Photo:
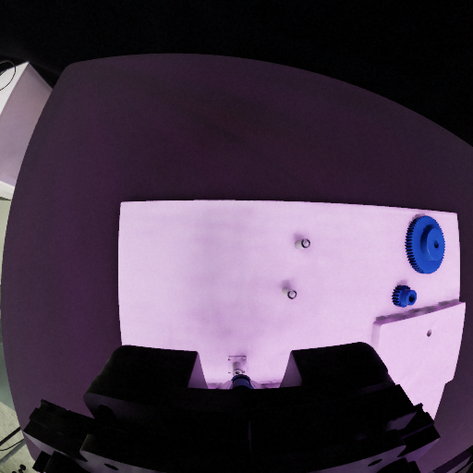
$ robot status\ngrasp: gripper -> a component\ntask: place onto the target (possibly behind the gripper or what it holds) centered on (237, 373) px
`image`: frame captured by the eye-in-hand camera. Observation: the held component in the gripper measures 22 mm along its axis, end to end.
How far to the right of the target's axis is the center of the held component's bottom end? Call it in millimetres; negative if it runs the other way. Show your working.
Leading end at (241, 382), target at (237, 373)
Gap along the axis ≈ 26.4 mm
Pushed straight on, it lands at (238, 366)
Its miss has a component of 1.7 px right
Scale that way ≈ 1.28 px/mm
Offset = 1.7 / 1.28 = 1.3 mm
Answer: 1.3
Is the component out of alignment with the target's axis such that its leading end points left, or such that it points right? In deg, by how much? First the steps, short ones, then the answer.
Leading end at (241, 382)
10 mm back along its center line: (241, 389)
If it were straight, that would be at (242, 389)
The difference has a component of 1.0 px left
At about 1.56 px/mm, that's 1.0 / 1.56 = 0.6 mm
Its rear end leans asin(0.6 / 10) = 3° that way, so its leading end points right
Answer: 3 degrees right
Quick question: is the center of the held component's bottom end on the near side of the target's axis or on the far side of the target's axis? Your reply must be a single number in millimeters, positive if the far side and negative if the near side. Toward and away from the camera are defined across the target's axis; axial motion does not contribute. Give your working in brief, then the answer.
Leading end at (241, 382), target at (237, 373)
Gap along the axis ≈ 26.4 mm
Pushed straight on, it lands at (238, 366)
Its miss has a component of 7.0 px to the near side
Scale that way ≈ 1.09 px/mm
Offset = 7.0 / 1.09 = 6.4 mm
Answer: -6.4
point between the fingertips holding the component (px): (240, 385)
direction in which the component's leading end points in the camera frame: [0.01, 0.06, 1.00]
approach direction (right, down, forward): [-0.05, 0.10, 0.99]
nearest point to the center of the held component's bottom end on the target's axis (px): (240, 390)
